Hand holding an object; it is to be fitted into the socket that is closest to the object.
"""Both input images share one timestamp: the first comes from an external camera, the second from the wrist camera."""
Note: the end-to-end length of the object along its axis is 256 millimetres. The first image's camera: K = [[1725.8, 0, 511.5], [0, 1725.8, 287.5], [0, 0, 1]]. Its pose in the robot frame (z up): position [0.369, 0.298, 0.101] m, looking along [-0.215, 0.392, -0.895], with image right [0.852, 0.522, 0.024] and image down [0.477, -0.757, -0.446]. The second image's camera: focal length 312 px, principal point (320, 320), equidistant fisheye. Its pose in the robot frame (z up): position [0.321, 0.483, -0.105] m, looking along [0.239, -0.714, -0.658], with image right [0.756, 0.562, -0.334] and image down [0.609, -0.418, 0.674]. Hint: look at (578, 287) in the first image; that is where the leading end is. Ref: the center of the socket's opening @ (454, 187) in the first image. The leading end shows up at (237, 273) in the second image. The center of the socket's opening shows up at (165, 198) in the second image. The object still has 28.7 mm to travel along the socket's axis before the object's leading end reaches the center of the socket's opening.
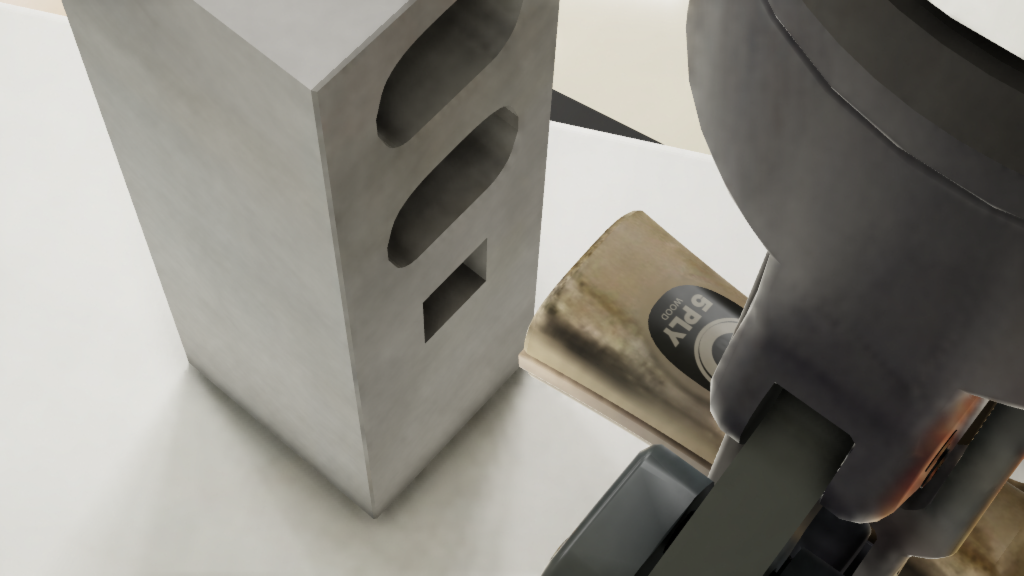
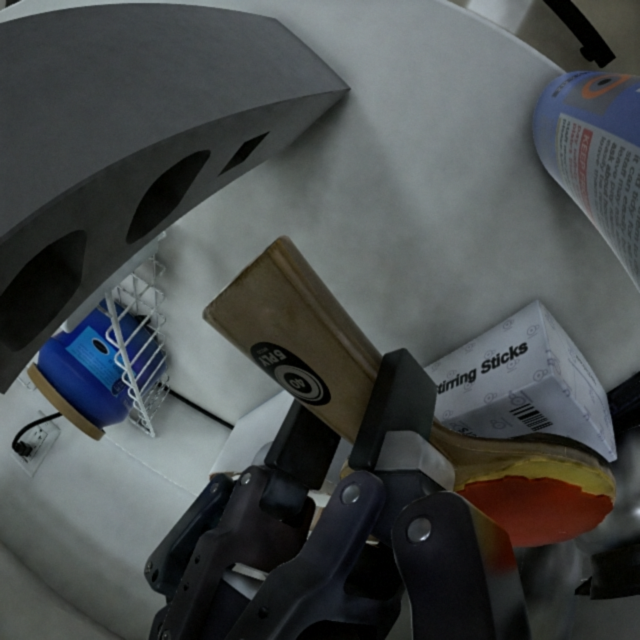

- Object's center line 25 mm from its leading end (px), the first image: (696, 372)
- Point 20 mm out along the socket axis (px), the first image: (542, 254)
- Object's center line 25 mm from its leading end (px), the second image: (298, 338)
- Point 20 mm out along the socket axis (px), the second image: (216, 249)
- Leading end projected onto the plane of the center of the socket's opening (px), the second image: (164, 200)
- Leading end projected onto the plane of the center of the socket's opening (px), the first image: (451, 189)
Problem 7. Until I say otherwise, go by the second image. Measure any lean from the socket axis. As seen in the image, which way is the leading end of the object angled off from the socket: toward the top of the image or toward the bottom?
top
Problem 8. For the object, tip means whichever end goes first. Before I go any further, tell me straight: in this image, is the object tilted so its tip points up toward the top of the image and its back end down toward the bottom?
Yes
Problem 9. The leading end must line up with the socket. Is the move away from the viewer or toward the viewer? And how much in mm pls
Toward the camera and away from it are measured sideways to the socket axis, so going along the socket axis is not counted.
0.5 mm toward
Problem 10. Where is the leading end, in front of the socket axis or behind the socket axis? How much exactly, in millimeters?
0.5 mm behind
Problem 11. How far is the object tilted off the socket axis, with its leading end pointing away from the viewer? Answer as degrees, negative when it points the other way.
+2
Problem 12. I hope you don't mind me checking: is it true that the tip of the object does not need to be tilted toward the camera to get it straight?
No
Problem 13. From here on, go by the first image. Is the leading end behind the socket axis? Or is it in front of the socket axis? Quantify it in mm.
0.5 mm in front
